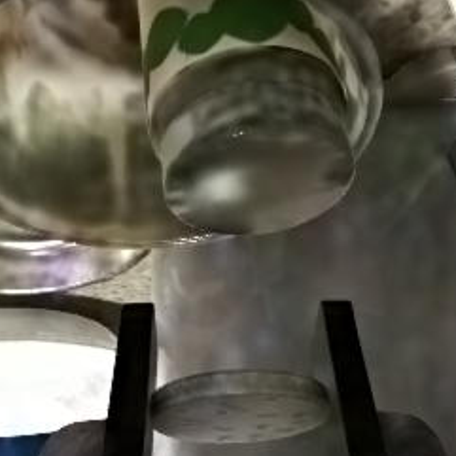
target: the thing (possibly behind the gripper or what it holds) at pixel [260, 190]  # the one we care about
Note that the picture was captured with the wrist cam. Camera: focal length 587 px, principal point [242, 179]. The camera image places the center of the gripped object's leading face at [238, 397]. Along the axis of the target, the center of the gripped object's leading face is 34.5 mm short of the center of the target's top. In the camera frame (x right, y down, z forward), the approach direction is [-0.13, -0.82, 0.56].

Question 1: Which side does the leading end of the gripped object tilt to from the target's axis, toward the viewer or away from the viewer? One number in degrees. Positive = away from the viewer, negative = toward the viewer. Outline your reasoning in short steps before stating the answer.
If it were straight, the gripped object would be seen about 76° from end-on
It's seen about 74° from end-on
Its back end leans 76 - 74 = 2° toward the viewer, so its leading end points away from the viewer
Answer: 2
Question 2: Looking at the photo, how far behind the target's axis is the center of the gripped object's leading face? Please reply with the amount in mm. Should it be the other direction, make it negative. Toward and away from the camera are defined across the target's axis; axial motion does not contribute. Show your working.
Leading end at [238, 397], target at [260, 190]
Gap along the axis ≈ 34.5 mm
Pushed straight on, it lands at [221, 255]
Its miss has a component of 58.1 px away from the viewer
Scale that way ≈ 2.14 px/mm
Offset = 58.1 / 2.14 = 27.1 mm
Answer: 27.1
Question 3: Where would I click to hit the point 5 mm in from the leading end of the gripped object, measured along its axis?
[239, 421]
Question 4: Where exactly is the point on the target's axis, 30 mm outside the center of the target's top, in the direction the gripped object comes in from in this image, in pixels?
[285, 326]
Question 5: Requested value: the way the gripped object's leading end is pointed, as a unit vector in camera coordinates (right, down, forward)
[-0.05, -0.80, 0.59]
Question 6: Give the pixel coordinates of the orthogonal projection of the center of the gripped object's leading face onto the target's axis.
[289, 350]
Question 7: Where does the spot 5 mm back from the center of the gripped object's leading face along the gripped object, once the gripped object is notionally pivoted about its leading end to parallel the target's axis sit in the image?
[241, 421]
